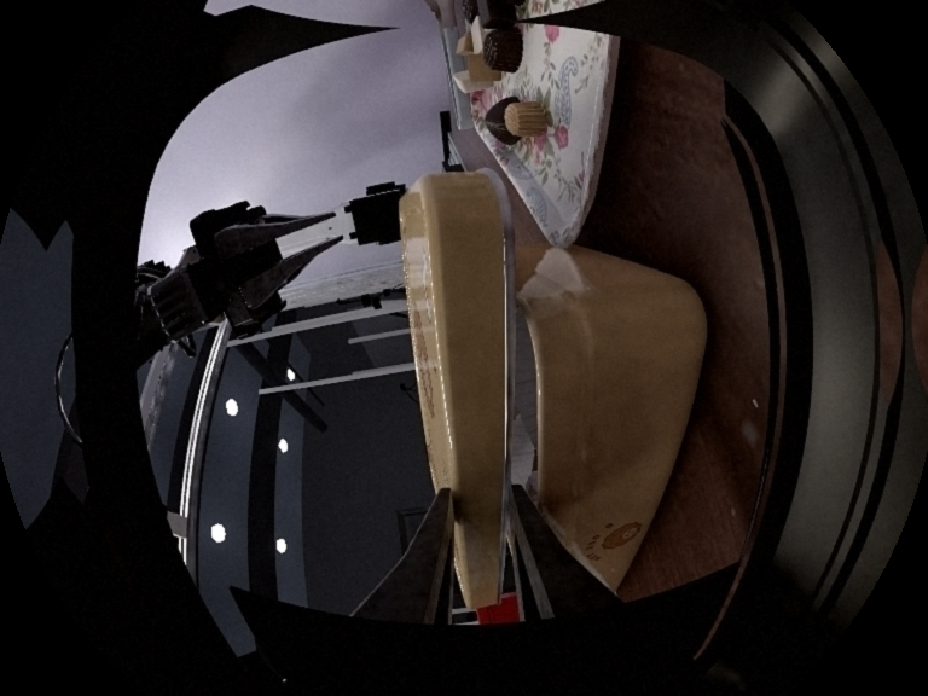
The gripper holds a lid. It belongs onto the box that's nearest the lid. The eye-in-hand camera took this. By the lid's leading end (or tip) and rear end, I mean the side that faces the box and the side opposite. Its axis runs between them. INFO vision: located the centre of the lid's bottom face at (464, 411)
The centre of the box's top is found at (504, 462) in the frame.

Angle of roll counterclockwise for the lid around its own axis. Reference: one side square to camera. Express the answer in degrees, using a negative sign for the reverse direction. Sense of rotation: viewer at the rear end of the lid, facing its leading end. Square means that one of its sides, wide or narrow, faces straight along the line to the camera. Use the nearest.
-36
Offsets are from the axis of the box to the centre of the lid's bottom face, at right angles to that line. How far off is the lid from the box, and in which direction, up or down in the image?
27.4 mm up
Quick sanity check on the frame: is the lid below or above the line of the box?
Above
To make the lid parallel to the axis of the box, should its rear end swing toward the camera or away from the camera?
Away
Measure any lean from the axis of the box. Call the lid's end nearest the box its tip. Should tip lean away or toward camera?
toward
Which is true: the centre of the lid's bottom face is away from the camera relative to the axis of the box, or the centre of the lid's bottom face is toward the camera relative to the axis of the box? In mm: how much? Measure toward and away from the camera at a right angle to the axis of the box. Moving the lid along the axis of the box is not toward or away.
Hard to tell from this view: probably between 22.0 mm toward and 3.0 mm toward. A closer look or another angle would help.
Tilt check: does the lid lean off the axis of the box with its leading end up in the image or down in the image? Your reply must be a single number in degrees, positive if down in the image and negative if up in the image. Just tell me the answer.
-1
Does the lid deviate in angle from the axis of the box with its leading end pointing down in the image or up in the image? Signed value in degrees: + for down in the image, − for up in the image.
-1
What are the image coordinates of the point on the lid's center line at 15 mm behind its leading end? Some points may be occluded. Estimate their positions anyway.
(432, 417)
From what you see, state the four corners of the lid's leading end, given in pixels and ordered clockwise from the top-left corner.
(428, 194), (513, 157), (500, 612), (452, 470)
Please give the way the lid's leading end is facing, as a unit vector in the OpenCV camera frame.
[0.97, -0.14, 0.19]
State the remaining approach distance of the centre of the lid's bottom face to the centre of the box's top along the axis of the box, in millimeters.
15.1 mm
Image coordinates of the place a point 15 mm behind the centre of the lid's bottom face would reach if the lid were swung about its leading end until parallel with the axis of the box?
(432, 417)
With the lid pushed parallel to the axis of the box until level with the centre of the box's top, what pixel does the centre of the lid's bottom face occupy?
(497, 405)
